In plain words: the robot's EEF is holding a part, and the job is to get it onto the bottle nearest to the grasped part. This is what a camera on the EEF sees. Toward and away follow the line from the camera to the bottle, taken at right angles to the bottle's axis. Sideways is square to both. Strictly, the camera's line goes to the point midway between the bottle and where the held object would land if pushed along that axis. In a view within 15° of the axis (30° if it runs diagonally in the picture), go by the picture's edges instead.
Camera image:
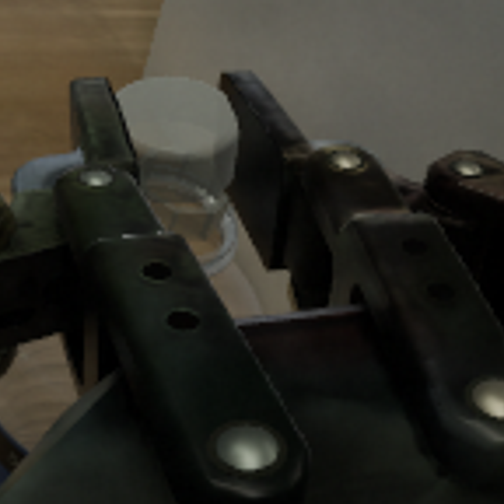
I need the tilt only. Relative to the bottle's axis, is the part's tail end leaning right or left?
left
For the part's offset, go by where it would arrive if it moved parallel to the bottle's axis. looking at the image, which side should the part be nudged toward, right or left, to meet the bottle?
right
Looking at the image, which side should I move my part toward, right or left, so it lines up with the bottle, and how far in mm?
Right, 4 mm
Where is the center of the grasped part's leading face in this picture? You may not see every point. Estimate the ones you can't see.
[169, 160]
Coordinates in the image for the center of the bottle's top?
[183, 178]
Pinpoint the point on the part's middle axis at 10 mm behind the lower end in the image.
[173, 116]
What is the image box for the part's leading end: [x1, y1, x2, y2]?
[102, 120, 235, 204]
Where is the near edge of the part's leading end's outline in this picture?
[154, 202]
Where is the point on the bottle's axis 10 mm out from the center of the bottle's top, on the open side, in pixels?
[197, 138]
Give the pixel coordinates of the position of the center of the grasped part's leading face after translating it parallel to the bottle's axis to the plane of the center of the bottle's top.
[164, 175]
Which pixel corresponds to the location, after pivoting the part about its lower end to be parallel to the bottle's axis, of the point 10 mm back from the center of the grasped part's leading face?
[182, 118]
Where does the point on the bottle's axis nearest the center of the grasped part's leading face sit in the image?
[189, 162]
